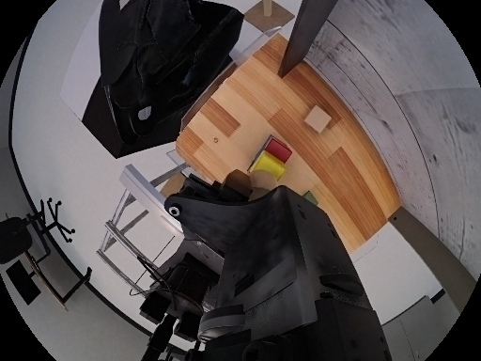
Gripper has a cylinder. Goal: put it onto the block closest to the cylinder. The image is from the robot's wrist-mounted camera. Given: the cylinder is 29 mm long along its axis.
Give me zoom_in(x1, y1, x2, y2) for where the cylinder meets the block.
zoom_in(230, 130, 330, 230)
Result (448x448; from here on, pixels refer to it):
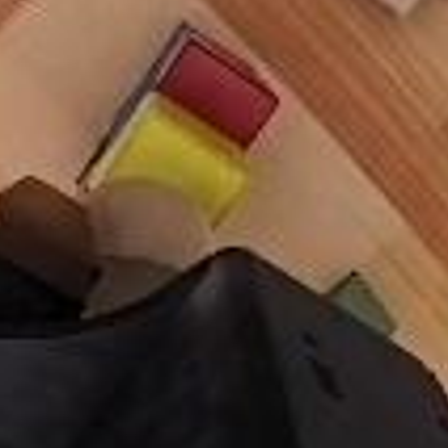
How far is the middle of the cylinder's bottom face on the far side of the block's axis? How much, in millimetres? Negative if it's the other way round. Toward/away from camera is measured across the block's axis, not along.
1
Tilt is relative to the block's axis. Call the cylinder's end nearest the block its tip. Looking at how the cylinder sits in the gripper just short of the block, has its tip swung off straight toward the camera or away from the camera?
Its tip has swung 9° toward the camera.
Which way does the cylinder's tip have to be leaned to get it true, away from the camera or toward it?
Away
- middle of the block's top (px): (166, 193)
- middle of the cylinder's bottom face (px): (136, 244)
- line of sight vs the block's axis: 16°
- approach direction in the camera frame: [0.16, -0.32, 0.93]
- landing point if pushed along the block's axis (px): (143, 194)
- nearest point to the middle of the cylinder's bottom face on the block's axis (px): (163, 242)
